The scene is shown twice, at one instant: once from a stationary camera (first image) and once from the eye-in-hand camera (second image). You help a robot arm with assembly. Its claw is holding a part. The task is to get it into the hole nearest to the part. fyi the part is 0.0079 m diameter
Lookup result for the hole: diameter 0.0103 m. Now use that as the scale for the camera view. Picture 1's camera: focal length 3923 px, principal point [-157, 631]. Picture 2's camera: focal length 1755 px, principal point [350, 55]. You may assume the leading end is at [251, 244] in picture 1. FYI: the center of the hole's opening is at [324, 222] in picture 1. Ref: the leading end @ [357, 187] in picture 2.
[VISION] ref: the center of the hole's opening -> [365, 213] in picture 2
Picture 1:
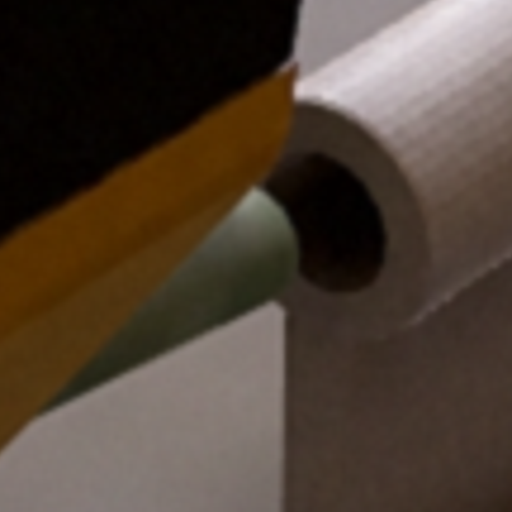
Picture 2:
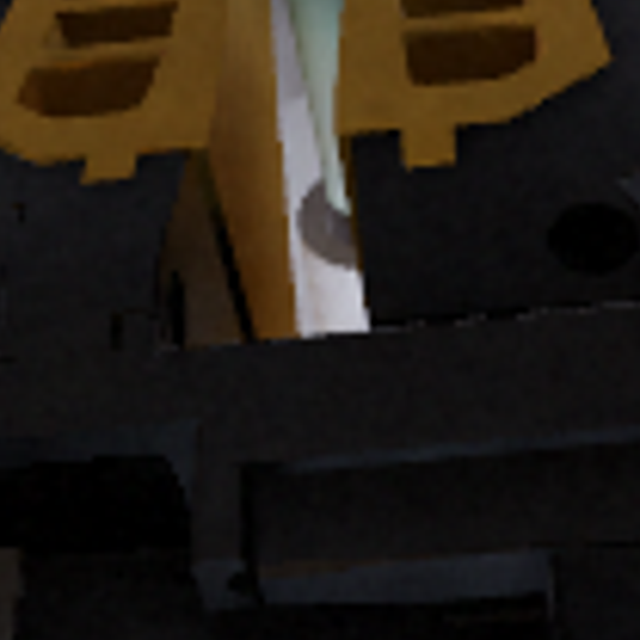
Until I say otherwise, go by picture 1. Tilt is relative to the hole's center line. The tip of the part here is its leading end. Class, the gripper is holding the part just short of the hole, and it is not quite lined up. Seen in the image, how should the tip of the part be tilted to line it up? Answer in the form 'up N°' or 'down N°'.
up 5°
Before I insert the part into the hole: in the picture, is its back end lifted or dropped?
Lifted
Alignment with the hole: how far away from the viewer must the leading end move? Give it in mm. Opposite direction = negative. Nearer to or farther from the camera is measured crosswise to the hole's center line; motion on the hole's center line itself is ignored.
1
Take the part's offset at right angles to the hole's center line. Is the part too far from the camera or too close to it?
Too close to the camera, by 1 mm.
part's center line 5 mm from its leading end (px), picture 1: [204, 267]
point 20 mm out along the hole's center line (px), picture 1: [135, 345]
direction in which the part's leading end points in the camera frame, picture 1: [0.69, -0.36, 0.62]
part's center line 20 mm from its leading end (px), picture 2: [340, 93]
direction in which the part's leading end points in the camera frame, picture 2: [0.10, 0.60, 0.79]
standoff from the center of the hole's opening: 8 mm
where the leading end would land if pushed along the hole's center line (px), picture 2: [363, 226]
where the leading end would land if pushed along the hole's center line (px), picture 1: [324, 197]
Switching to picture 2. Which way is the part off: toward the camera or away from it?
Toward the camera, 2 mm.
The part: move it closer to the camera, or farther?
Farther
